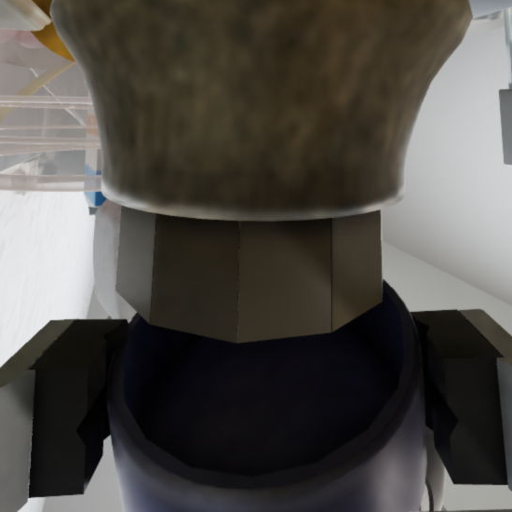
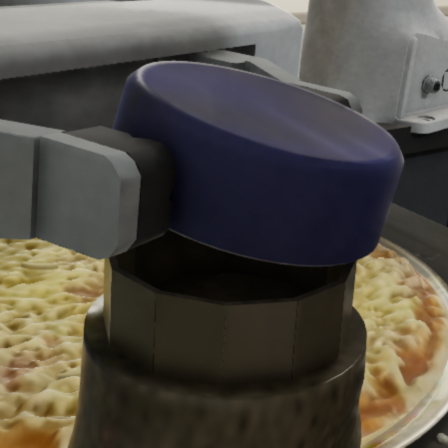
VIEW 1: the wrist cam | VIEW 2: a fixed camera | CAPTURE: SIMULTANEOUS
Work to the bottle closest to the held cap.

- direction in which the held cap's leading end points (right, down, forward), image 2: [-0.29, 0.92, 0.25]
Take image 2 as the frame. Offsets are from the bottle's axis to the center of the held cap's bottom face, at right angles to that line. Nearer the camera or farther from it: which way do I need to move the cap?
Nearer the camera.
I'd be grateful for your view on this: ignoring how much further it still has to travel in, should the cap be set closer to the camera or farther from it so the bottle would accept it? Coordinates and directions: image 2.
closer
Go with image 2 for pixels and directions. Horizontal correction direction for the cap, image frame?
left
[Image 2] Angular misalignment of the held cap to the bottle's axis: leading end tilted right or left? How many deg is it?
left, 13°
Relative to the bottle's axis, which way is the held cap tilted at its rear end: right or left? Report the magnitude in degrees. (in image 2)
right, 13°
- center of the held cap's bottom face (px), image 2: (242, 199)
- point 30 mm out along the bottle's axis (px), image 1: (249, 435)
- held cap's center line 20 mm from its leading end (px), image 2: (270, 107)
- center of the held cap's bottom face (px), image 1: (264, 319)
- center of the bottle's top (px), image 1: (253, 265)
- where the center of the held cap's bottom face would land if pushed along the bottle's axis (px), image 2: (239, 246)
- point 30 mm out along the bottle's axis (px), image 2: (241, 105)
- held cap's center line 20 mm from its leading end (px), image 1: (273, 416)
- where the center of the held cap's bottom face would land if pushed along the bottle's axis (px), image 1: (265, 265)
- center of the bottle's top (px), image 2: (232, 249)
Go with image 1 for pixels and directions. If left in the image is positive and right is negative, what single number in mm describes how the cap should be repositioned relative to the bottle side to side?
+2.3 mm
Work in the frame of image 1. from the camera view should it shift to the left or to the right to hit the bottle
to the left
